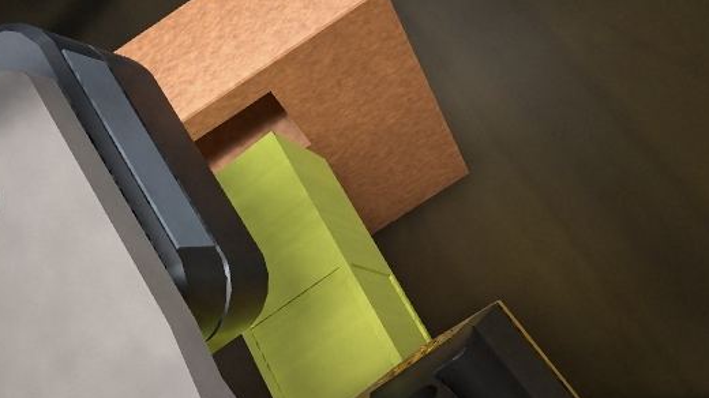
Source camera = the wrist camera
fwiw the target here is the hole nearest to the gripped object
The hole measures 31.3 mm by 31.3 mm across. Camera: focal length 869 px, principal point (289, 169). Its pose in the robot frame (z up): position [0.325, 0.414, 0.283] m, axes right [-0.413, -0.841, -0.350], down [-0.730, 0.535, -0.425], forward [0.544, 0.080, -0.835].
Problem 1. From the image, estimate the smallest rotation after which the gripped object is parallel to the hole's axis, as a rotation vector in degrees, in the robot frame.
[0, 8, 1]

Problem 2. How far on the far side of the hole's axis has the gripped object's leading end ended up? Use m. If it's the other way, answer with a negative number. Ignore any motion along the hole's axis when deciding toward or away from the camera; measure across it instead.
-0.0133

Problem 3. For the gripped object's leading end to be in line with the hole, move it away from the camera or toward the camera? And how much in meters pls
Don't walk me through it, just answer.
away, 0.0133 m

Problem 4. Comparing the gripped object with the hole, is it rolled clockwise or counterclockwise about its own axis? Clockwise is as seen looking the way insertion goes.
counterclockwise

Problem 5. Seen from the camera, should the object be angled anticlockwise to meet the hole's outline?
No

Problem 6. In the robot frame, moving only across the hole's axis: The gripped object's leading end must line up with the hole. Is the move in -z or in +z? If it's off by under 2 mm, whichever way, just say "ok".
-z

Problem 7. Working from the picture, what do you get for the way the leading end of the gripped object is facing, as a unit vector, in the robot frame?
[0.99, -0.01, 0.13]

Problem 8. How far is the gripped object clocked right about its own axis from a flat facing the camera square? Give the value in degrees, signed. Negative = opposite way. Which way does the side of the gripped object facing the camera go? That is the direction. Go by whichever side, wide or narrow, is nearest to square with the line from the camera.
-19

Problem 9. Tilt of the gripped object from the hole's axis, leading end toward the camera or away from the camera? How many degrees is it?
toward, 8°

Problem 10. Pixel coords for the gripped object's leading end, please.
(254, 180)

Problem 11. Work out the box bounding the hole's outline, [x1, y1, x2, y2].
[171, 91, 311, 201]

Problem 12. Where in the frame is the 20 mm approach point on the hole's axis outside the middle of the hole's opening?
(274, 203)

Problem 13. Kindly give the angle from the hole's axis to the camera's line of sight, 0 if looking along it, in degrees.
55°

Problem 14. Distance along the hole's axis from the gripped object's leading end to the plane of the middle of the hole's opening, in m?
0.0191 m

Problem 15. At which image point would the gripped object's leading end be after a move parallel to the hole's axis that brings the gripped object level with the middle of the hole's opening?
(226, 126)
